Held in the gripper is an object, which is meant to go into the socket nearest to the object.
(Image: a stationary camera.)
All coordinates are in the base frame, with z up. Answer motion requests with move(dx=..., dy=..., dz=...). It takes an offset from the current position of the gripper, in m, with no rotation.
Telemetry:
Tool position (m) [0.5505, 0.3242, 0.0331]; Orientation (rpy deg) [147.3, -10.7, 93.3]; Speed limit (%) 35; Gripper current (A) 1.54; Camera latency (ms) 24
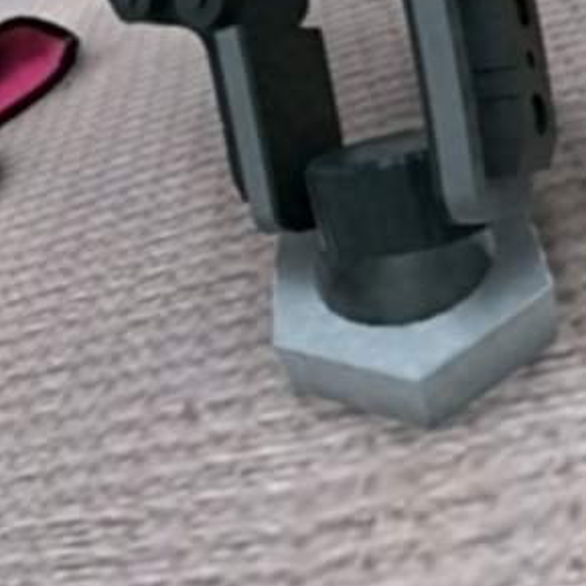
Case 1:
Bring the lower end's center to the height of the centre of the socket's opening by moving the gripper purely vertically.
move(dx=0.0000, dy=0.0000, dz=-0.0080)
